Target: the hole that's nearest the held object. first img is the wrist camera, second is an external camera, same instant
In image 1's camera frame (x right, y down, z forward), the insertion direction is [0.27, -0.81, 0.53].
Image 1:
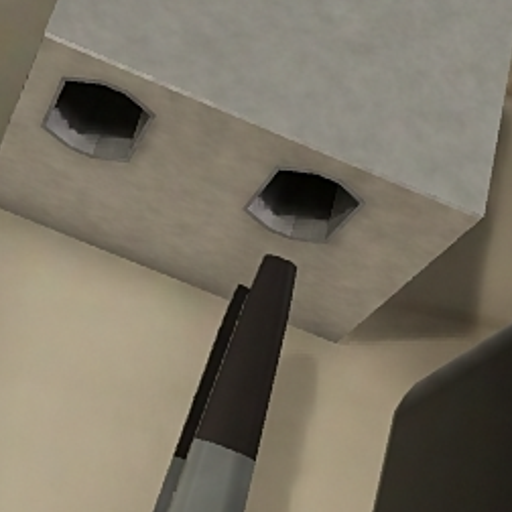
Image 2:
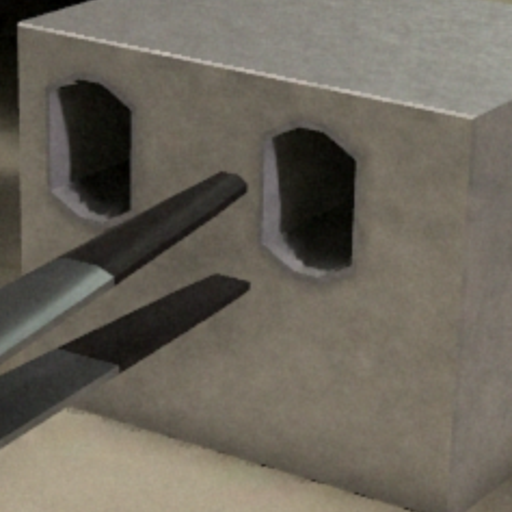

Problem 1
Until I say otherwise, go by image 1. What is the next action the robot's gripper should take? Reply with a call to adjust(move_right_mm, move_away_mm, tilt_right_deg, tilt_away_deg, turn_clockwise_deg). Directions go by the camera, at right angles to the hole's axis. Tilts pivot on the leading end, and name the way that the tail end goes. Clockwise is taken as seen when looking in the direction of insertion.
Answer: adjust(2.7, -0.1, 1, -3, 0)
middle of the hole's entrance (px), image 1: (302,206)
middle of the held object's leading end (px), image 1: (266,276)
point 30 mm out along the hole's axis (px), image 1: (259,374)
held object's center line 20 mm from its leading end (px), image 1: (231,395)
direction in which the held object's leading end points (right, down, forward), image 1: [0.29, -0.83, 0.48]
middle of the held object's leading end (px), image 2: (231,233)
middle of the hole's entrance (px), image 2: (308,202)
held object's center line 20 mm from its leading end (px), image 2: (136,287)
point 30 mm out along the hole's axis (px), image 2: (174,267)
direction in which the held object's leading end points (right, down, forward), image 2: [0.53, -0.37, 0.77]
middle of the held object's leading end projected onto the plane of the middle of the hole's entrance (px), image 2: (291,204)
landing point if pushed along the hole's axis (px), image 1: (286,202)
